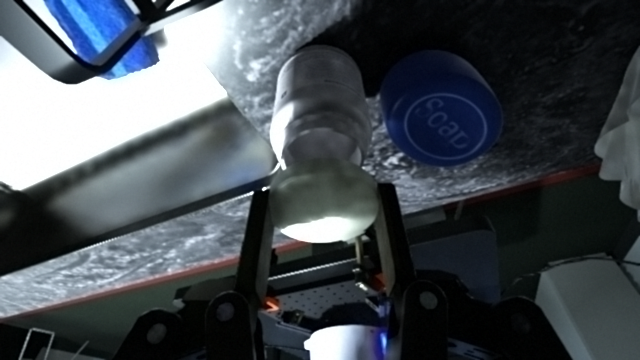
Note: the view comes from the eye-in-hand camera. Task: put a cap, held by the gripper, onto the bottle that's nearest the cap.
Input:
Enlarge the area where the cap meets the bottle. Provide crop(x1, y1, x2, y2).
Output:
crop(240, 80, 390, 230)
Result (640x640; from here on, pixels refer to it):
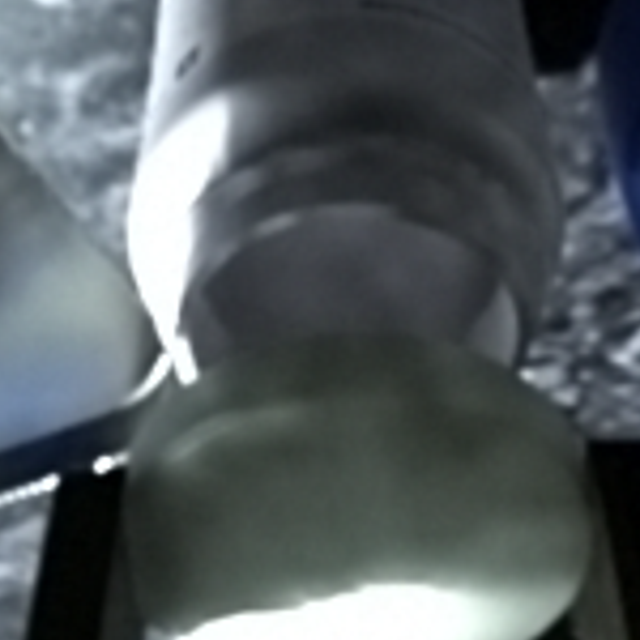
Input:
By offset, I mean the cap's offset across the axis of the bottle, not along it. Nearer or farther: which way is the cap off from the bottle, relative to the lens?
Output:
Farther
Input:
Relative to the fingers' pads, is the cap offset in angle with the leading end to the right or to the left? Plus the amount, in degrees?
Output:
0°
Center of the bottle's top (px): [352, 346]
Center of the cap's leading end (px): [353, 500]
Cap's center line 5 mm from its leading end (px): [355, 542]
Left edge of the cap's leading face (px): [124, 509]
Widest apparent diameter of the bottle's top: 363 px
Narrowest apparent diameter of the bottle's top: 257 px
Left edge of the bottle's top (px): [171, 351]
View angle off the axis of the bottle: 45°
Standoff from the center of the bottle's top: 19.0 mm
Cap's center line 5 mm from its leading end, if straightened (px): [354, 543]
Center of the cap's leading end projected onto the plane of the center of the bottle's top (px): [350, 357]
